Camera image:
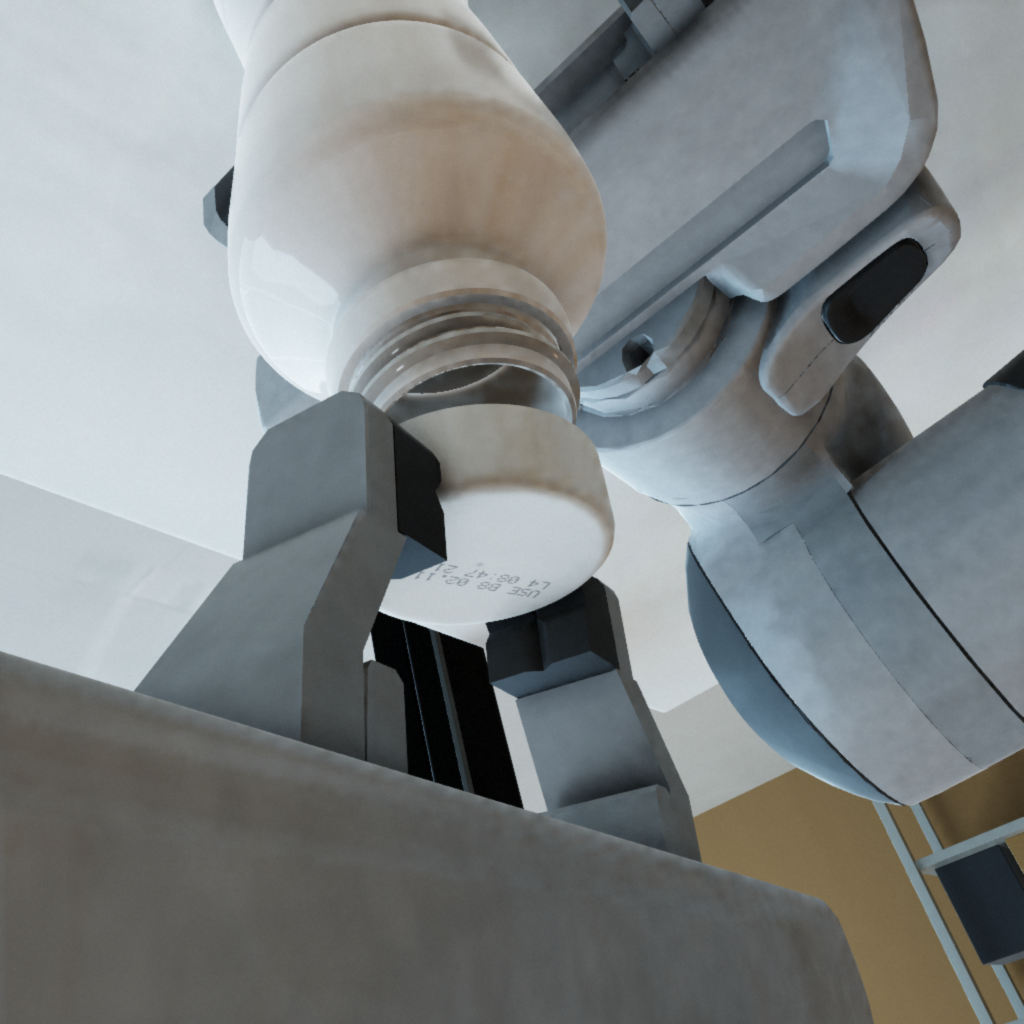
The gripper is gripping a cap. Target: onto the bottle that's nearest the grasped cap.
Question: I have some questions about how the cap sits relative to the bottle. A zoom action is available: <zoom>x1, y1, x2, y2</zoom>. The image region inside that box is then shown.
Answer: <zoom>250, 280, 640, 670</zoom>
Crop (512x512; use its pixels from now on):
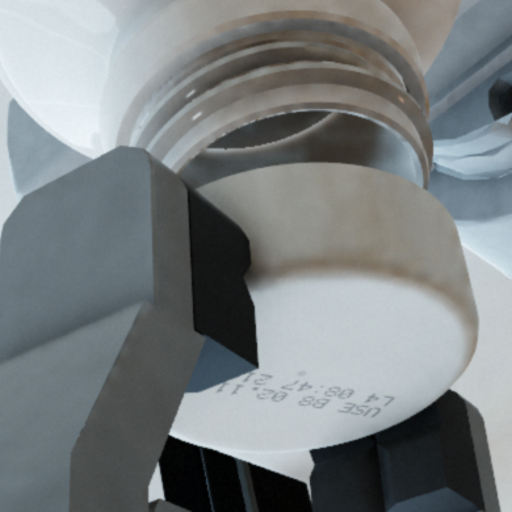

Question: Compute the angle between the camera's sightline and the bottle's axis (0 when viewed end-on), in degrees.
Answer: 49

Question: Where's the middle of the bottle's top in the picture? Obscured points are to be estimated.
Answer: (292, 210)

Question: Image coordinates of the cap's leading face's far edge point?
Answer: (314, 359)

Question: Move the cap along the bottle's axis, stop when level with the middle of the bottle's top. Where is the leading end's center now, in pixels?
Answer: (272, 216)

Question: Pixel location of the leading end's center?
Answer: (288, 274)

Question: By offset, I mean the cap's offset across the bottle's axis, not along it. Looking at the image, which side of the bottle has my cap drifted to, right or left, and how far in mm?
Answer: Left, 2.4 mm

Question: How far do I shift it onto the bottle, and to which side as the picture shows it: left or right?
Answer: 2.4 mm to the right

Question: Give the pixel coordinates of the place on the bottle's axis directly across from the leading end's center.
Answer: (309, 268)

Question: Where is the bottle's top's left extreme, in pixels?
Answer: (152, 249)

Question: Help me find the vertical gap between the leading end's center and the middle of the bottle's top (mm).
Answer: 8.8

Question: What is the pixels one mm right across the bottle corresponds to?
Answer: 8.7

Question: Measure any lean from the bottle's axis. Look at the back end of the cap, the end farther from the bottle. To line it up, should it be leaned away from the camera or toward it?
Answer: Toward it

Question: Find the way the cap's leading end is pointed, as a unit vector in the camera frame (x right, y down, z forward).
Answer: [-0.16, -0.82, 0.55]
